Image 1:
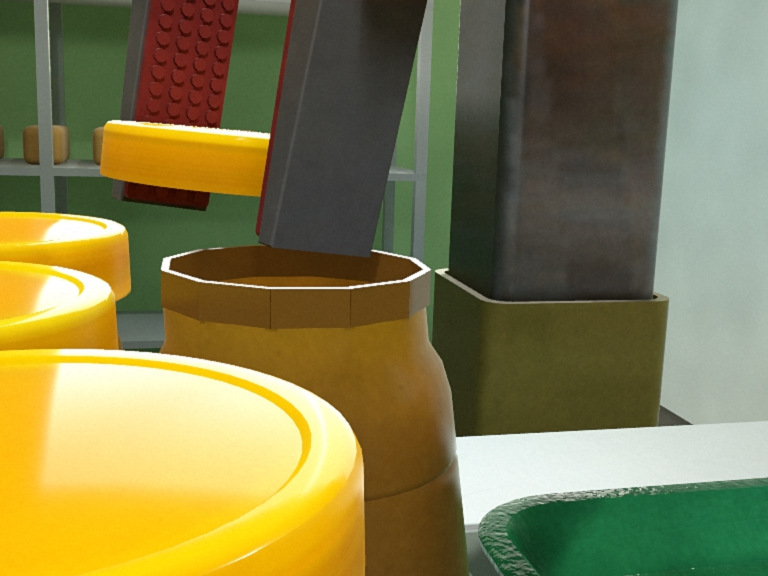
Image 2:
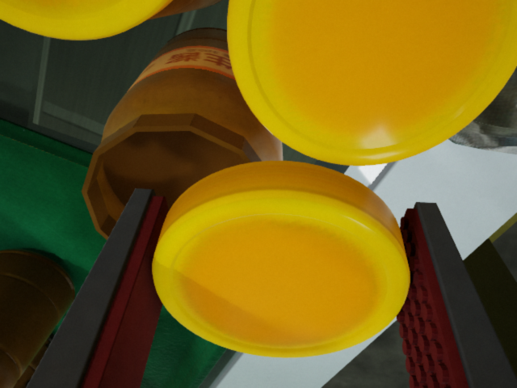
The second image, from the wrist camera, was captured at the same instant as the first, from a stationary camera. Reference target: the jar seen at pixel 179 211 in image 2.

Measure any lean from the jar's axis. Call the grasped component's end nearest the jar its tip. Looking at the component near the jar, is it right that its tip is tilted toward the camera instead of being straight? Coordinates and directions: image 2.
Yes
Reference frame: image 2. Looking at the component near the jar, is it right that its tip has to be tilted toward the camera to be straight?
No
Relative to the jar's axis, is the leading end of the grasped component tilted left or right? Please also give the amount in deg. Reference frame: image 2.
1° right
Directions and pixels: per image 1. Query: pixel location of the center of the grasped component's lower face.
(241, 184)
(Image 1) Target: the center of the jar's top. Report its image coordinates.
(296, 263)
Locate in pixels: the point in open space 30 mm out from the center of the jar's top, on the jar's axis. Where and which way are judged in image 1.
(298, 107)
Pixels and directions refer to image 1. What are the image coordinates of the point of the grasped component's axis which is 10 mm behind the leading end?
(244, 137)
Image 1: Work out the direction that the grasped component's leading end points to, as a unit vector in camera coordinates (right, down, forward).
[-0.10, 0.98, 0.16]
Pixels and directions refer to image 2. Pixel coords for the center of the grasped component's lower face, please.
(279, 258)
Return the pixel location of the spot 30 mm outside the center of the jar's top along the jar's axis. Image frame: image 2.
(149, 298)
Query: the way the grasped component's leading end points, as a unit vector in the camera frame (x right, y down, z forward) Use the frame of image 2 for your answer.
[0.07, -0.63, 0.77]
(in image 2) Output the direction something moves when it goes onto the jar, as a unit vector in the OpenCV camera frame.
[0.05, -0.58, 0.81]
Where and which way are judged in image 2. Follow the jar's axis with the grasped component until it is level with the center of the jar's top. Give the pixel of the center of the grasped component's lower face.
(279, 224)
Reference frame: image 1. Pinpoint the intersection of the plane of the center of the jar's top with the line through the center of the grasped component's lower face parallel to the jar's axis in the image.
(241, 244)
